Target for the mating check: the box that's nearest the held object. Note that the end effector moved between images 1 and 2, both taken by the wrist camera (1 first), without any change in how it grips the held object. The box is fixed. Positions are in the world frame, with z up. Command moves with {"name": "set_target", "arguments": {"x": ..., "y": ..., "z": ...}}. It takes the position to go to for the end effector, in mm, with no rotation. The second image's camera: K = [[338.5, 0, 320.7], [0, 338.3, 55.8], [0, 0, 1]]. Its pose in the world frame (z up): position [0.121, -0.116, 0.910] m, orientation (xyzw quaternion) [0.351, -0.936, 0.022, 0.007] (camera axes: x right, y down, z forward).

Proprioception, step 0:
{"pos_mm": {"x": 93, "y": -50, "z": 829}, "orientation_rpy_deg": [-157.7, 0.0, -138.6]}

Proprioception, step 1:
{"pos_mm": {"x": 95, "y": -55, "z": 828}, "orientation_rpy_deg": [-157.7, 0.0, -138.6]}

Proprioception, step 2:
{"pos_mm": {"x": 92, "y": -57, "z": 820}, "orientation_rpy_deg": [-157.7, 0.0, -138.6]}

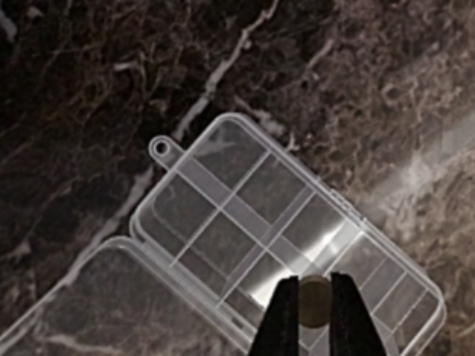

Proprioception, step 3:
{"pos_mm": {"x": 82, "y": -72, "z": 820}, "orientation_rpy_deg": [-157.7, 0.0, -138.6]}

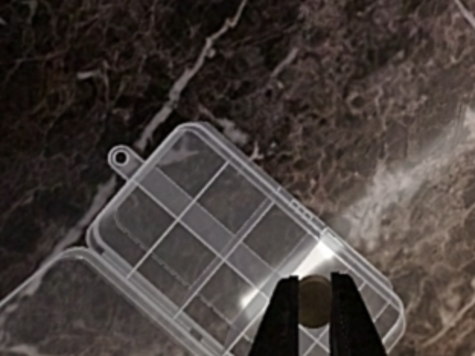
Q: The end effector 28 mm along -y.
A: {"name": "set_target", "arguments": {"x": 82, "y": -100, "z": 820}}
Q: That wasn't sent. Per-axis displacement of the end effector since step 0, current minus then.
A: {"x": -11, "y": -22, "z": -9}
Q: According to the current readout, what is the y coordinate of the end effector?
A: -72
